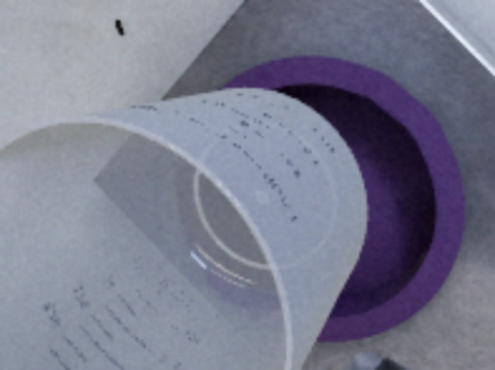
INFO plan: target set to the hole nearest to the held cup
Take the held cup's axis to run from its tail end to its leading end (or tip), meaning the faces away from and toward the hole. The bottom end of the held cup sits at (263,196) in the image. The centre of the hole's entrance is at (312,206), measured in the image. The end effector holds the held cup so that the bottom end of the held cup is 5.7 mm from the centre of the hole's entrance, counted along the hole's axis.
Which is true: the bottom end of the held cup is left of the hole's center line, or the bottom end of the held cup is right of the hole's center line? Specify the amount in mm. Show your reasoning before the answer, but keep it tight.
Leading end at (263,196), hole at (312,206)
Gap along the axis ≈ 5.7 mm
Pushed straight in, it lands at (269,191)
Its miss has a component of 43.3 px left
Scale that way ≈ 3.16 px/mm
Offset = 43.3 / 3.16 = 13.7 mm
Answer: 13.7 mm left
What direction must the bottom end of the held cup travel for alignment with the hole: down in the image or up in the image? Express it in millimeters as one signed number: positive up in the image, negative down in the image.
-3.2
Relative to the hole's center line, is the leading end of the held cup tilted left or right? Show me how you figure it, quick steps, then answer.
Leading end at (263,196)
50 mm back along its center line: (186,253)
If it were straight, that would be at (198,252)
The difference has a component of 12.6 px left
At about 3.79 px/mm, that's 12.6 / 3.79 = 3.3 mm
Its tail end leans asin(3.3 / 50) = 4° that way, so its leading end points right
Answer: Right
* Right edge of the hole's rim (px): (438,219)
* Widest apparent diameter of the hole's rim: 244 px
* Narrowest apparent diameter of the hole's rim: 226 px
